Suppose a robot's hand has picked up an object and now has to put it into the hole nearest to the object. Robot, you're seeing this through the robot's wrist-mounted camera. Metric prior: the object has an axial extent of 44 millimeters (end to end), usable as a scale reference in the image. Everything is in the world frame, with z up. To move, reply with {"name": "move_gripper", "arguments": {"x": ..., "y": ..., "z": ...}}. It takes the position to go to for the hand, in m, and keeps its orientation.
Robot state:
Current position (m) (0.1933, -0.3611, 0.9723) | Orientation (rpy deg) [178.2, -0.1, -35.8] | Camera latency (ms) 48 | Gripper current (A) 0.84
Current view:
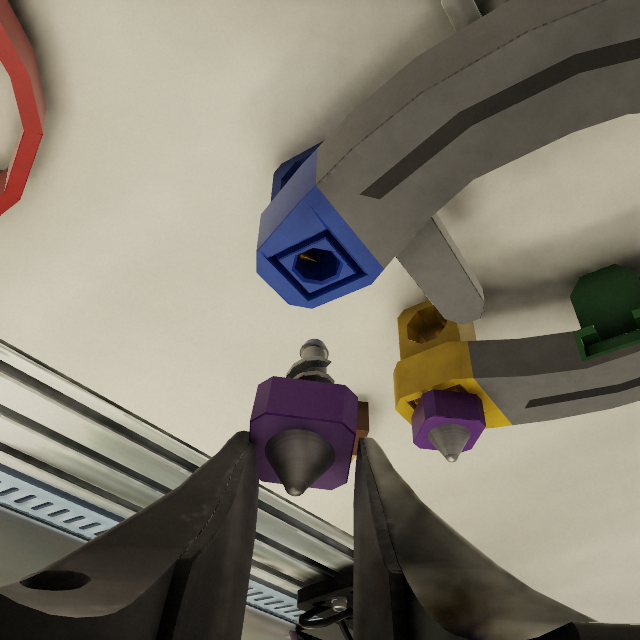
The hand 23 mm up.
{"name": "move_gripper", "arguments": {"x": 0.1933, "y": -0.3611, "z": 0.9953}}
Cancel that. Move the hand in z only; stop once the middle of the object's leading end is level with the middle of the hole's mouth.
{"name": "move_gripper", "arguments": {"x": 0.1933, "y": -0.3611, "z": 0.9415}}
